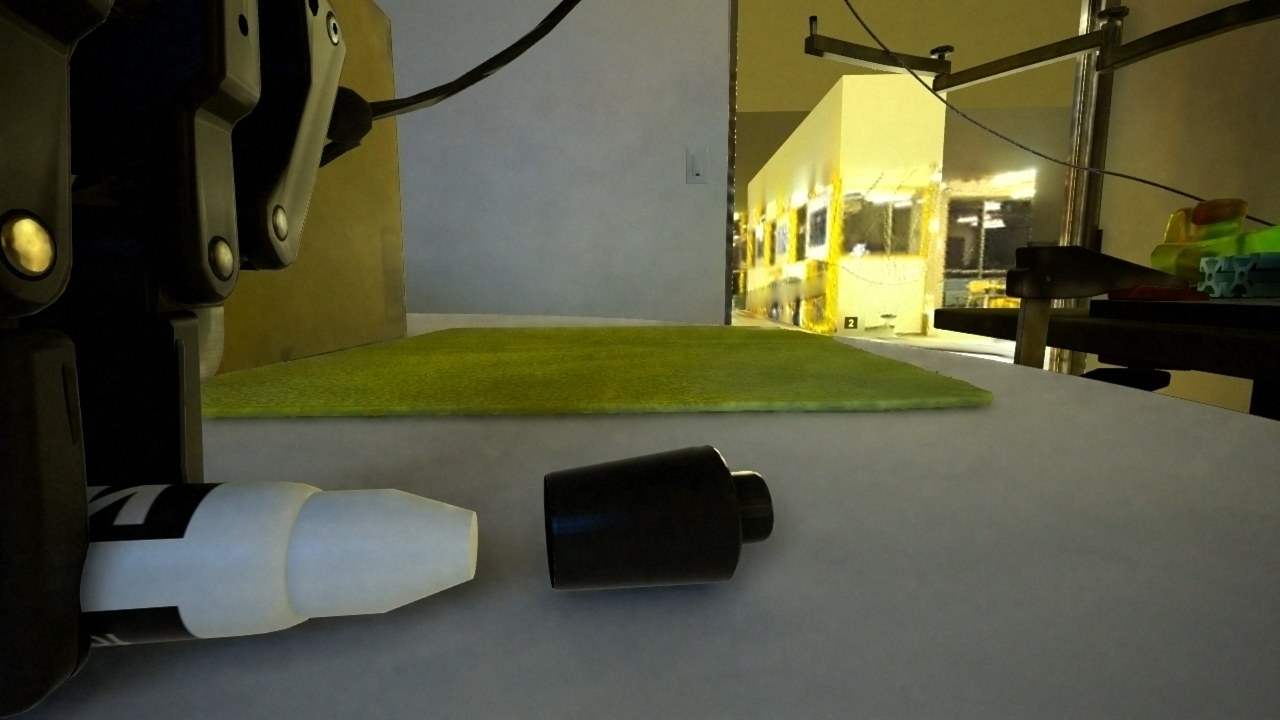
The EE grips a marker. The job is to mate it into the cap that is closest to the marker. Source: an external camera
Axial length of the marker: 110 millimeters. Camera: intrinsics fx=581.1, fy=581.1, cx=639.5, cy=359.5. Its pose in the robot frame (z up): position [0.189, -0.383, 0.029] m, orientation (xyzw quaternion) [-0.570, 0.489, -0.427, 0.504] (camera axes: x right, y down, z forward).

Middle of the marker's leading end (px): (473, 544)
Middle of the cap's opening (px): (551, 530)
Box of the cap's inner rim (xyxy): [546, 475, 556, 588]
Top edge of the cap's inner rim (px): (547, 475)
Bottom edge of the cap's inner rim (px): (555, 588)
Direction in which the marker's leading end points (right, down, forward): [0.99, 0.00, 0.15]
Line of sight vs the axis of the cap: 86 deg
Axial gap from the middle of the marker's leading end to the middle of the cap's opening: 9.8 mm
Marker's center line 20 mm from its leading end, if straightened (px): (296, 566)
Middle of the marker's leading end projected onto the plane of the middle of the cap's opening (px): (552, 535)
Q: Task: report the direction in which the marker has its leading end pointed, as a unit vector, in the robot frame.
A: [0.30, -0.95, -0.02]
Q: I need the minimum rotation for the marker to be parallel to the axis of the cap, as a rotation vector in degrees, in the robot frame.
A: [-2, -1, 5]
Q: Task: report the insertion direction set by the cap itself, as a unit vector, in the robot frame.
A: [0.39, -0.92, 0.01]
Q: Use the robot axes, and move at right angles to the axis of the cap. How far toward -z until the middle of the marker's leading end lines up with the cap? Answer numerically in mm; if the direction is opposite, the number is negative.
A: 0.6
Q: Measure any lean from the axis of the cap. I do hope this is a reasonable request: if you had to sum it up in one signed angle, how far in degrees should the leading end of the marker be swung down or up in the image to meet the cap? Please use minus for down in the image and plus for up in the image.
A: +4°
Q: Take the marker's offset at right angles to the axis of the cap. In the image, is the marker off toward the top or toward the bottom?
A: Bottom
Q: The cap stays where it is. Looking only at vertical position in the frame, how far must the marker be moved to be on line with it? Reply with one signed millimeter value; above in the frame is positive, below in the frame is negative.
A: +0.6 mm
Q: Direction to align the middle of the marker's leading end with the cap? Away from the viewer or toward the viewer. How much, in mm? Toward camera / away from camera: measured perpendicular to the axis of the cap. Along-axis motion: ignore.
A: Away, 2.9 mm
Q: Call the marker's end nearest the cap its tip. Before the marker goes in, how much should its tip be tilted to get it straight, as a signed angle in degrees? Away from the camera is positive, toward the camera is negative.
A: +4°
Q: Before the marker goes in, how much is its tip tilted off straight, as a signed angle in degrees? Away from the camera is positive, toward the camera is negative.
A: -4°
